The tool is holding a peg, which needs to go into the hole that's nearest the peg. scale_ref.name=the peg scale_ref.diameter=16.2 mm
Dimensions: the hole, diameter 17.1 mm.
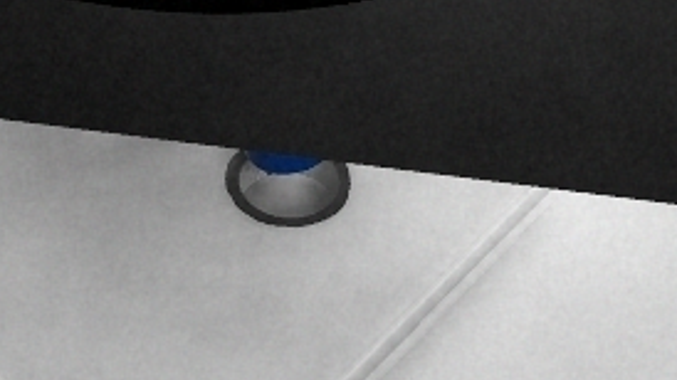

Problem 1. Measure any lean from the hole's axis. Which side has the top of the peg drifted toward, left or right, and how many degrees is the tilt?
Left, 13°
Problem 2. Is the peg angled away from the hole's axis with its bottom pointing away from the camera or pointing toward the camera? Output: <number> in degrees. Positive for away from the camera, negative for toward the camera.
2
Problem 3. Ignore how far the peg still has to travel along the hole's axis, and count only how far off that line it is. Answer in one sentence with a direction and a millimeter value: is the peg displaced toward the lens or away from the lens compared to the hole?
It is displaced 5 mm away from the lens.
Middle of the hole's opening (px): (289, 179)
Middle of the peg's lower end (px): (291, 140)
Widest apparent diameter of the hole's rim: 101 px
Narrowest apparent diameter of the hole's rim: 74 px
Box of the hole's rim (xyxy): [239, 143, 339, 217]
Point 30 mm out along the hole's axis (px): (296, 40)
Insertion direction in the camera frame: [-0.12, 0.64, 0.75]
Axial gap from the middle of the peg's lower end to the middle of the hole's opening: 4 mm
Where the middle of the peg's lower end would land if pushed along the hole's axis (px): (290, 157)
